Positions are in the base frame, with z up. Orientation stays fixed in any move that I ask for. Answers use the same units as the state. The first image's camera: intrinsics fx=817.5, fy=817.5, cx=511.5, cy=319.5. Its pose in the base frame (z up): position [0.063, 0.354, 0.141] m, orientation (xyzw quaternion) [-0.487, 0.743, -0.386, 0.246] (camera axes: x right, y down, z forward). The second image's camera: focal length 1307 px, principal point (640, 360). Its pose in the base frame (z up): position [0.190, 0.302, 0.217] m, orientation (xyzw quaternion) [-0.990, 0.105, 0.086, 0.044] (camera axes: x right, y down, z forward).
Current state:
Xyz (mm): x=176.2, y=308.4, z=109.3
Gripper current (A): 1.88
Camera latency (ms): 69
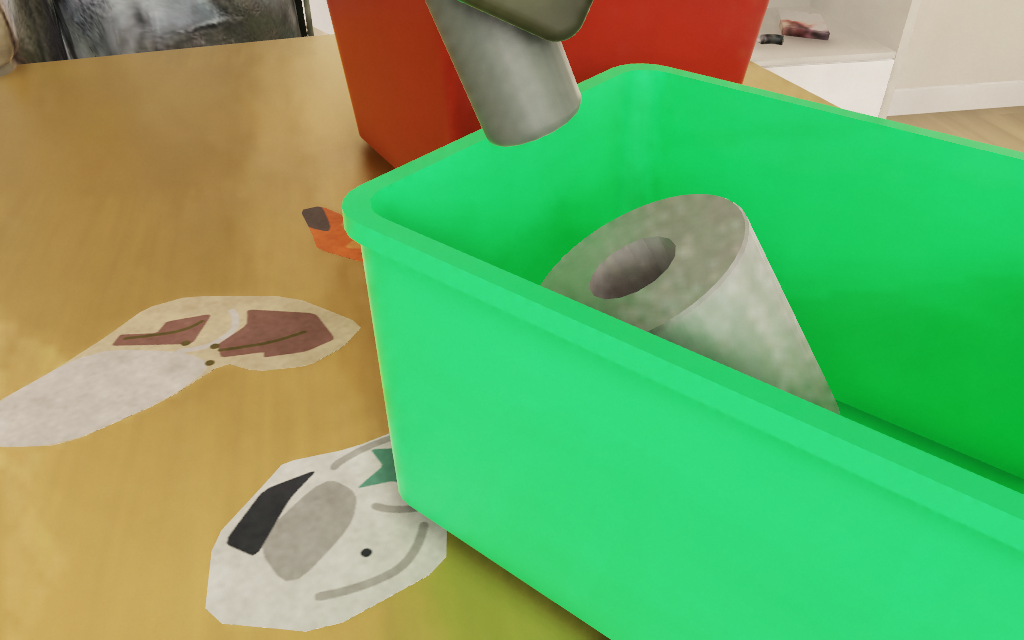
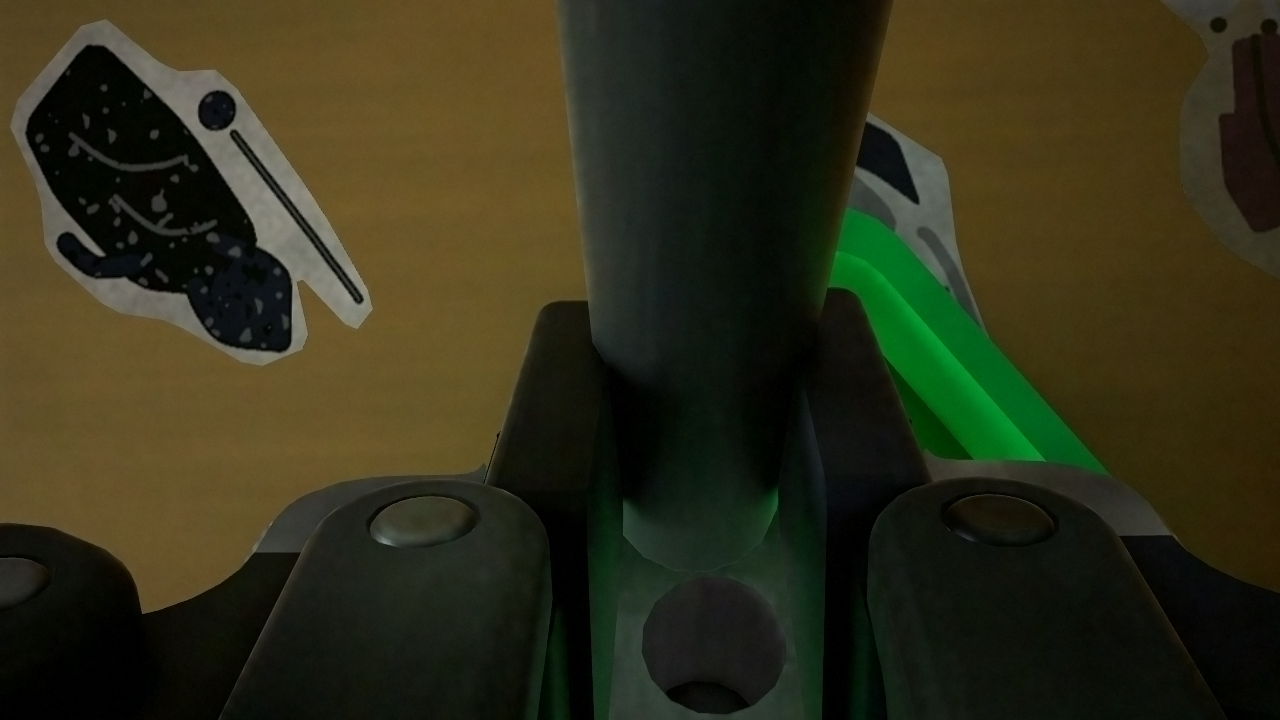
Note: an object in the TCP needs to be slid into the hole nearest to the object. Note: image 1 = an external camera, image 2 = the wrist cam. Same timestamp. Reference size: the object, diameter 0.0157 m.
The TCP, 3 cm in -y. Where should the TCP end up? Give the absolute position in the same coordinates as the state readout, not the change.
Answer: x=176.2, y=278.4, z=109.3
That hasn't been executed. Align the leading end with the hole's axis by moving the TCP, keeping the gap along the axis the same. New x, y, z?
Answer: x=179.4, y=306.0, z=109.6
